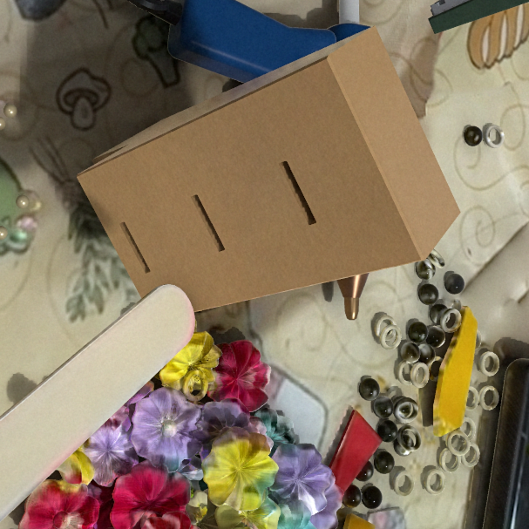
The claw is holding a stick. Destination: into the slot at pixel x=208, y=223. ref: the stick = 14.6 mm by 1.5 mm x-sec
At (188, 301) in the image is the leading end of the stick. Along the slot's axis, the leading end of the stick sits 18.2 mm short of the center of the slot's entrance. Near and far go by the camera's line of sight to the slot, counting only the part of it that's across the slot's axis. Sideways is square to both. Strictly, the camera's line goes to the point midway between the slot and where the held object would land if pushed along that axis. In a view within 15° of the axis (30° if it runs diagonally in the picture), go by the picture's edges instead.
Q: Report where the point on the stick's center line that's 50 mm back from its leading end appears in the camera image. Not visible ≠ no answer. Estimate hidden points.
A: (40, 431)
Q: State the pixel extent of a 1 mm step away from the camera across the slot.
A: 3.1
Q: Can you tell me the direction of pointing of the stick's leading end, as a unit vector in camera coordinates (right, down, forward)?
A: [0.60, -0.42, 0.68]
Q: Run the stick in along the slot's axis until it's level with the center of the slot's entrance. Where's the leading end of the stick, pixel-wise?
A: (228, 265)
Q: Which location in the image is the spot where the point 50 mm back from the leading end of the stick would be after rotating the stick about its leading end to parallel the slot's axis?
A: (40, 432)
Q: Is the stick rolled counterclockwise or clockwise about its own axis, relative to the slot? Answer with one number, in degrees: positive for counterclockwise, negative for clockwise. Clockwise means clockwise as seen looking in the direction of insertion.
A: -1
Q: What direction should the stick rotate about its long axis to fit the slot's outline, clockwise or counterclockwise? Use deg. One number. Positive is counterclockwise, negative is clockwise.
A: +1
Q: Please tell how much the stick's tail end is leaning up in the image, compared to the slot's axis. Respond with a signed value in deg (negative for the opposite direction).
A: 0
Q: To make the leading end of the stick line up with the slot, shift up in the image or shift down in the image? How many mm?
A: Up, 10.9 mm
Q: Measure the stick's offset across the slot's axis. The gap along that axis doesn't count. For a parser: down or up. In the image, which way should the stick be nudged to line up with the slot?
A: up
